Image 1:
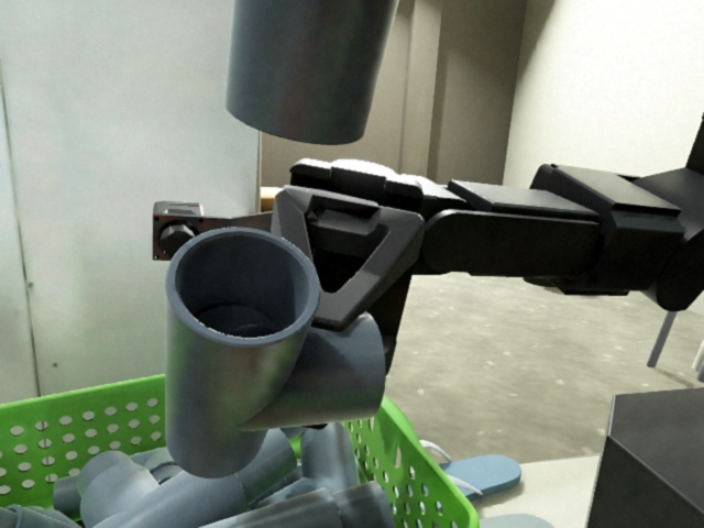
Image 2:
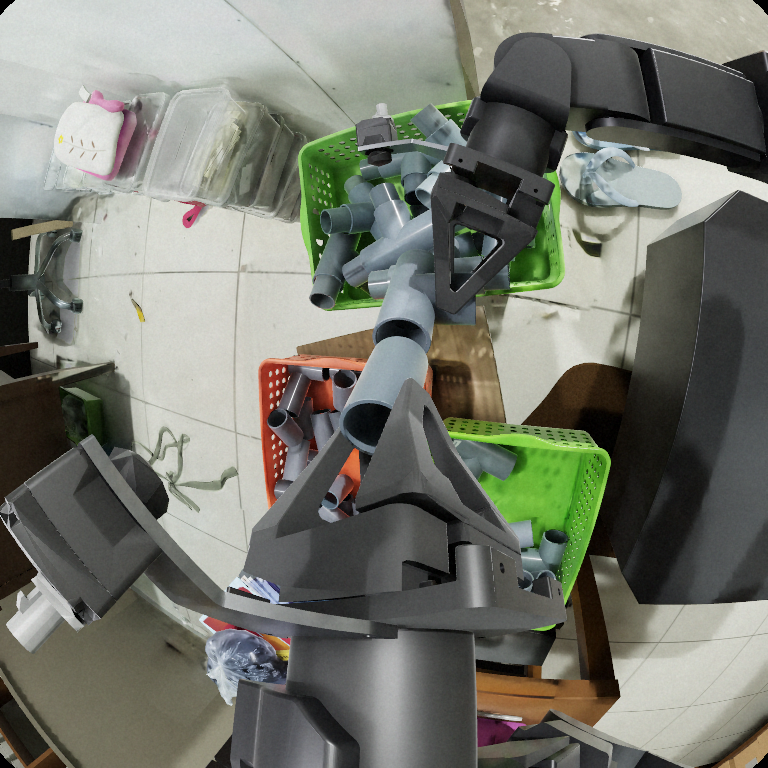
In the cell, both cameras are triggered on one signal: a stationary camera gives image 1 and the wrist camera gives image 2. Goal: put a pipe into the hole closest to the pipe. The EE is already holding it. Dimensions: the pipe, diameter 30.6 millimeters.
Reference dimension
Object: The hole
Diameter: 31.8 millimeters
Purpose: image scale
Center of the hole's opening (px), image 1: (247, 280)
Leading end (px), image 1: (296, 117)
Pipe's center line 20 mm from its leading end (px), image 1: (313, 17)
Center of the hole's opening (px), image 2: (401, 340)
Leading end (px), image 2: (399, 362)
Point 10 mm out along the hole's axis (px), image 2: (398, 351)
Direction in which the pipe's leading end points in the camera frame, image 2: [0.21, -0.54, 0.82]
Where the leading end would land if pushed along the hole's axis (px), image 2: (409, 320)
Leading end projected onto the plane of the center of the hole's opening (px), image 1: (268, 234)
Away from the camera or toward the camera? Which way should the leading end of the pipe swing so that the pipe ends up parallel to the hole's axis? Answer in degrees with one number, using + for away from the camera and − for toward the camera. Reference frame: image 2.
-14
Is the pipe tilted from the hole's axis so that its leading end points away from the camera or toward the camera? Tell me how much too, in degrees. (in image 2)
Away, 14°
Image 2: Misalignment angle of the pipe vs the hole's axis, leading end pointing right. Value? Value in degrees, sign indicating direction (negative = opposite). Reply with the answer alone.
+4
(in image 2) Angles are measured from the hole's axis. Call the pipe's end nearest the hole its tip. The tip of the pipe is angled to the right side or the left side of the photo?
It is angled to the right side.
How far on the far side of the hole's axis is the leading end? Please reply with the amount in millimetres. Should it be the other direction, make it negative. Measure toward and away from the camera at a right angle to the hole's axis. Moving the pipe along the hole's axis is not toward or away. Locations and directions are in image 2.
-17.7
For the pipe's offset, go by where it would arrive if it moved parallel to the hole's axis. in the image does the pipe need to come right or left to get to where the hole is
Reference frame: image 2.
left
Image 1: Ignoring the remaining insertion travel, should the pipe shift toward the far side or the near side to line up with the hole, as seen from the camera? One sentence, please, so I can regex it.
It should shift toward the near side.
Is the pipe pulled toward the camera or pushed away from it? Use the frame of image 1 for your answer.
pushed
